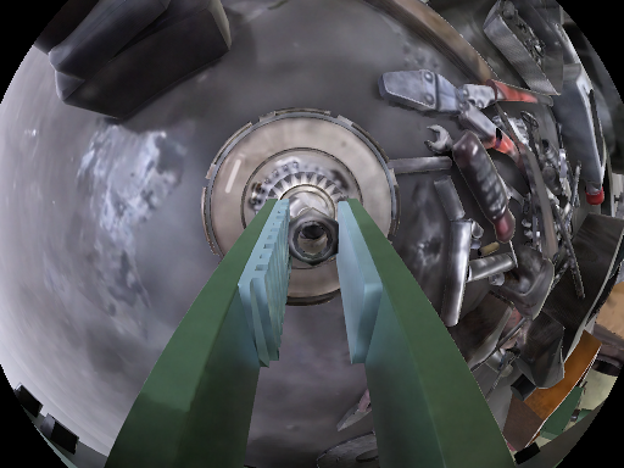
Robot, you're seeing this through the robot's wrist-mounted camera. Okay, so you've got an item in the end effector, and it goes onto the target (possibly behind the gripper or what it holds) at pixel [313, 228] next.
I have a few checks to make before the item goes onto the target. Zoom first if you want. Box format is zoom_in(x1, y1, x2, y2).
zoom_in(250, 150, 380, 280)
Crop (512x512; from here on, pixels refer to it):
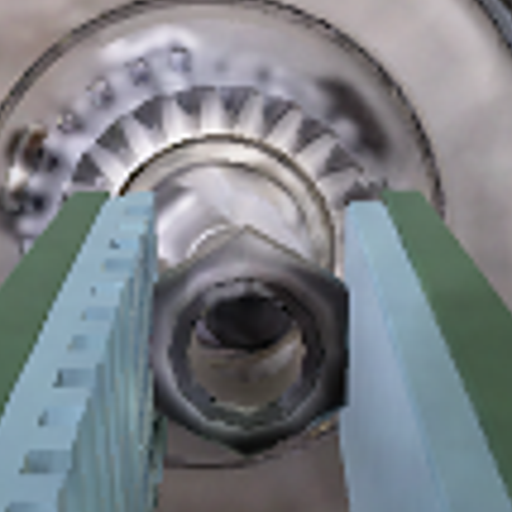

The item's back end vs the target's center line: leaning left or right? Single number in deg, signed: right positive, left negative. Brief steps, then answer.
Leading end at (247, 332)
10 mm back along its center line: (246, 358)
If it were straight, that would be at (260, 358)
The difference has a component of 14.5 px left
At about 12.6 px/mm, that's 14.5 / 12.6 = 1.2 mm
Its back end leans asin(1.2 / 10) = 7° that way, so its leading end points right
So: -7

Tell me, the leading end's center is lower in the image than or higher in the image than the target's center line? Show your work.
Leading end at (247, 332), target at (251, 307)
Gap along the axis ≈ 1.4 mm
Pushed straight on, it lands at (245, 328)
Its miss has a component of 21.7 px down in the image
Scale that way ≈ 10.8 px/mm
Offset = 21.7 / 10.8 = 2.0 mm
So: Lower
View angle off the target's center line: 12 degrees
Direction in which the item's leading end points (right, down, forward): [0.01, -0.21, 0.98]
